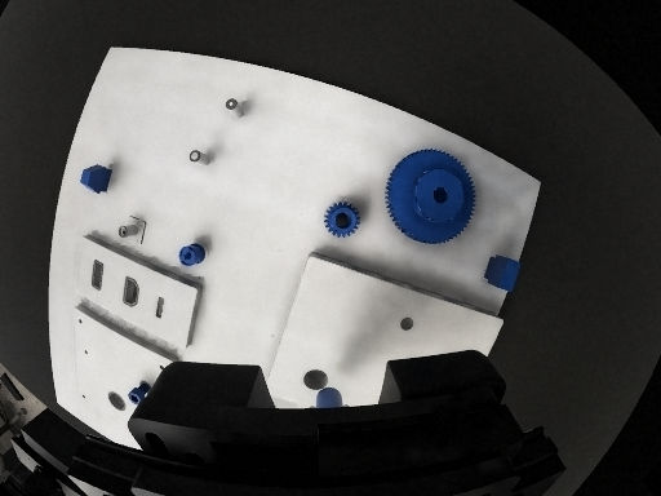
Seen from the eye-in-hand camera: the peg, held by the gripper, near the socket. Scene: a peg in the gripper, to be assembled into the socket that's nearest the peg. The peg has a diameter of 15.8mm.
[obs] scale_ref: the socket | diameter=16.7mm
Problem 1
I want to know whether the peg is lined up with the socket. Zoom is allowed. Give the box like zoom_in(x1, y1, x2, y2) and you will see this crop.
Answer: zoom_in(280, 340, 410, 470)
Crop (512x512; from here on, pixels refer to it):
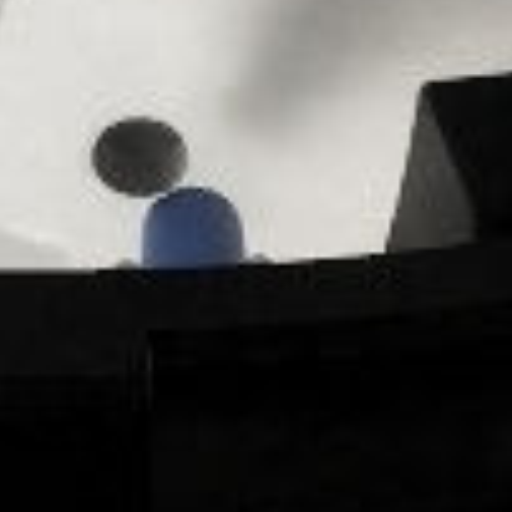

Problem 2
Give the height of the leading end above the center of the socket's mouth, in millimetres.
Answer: 22.2

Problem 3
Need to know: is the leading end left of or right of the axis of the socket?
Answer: Right

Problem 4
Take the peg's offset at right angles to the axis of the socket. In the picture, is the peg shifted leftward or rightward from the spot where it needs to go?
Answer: It's shifted rightward.

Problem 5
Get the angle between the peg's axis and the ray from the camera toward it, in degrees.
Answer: 22

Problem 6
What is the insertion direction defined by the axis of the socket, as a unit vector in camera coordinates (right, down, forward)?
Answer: [-0.02, -0.12, 0.99]

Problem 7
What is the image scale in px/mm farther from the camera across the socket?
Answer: 4.7

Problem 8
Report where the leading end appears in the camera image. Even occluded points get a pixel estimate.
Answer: (192,230)

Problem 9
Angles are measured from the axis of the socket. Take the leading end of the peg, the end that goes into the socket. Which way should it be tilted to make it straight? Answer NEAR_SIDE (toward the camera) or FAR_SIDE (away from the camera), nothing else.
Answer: NEAR_SIDE

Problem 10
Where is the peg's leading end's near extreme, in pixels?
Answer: (192,185)

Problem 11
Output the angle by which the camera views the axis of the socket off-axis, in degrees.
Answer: 32

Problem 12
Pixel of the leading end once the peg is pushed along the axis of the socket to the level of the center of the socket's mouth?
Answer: (189,158)

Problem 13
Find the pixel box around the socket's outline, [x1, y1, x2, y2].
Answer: [92, 118, 188, 196]

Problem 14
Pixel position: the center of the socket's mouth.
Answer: (140,158)

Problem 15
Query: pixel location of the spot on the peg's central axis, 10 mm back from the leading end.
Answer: (193,254)

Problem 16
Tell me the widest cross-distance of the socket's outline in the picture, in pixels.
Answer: 96

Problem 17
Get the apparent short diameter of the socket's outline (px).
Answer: 78

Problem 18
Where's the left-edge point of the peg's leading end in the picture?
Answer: (142,230)
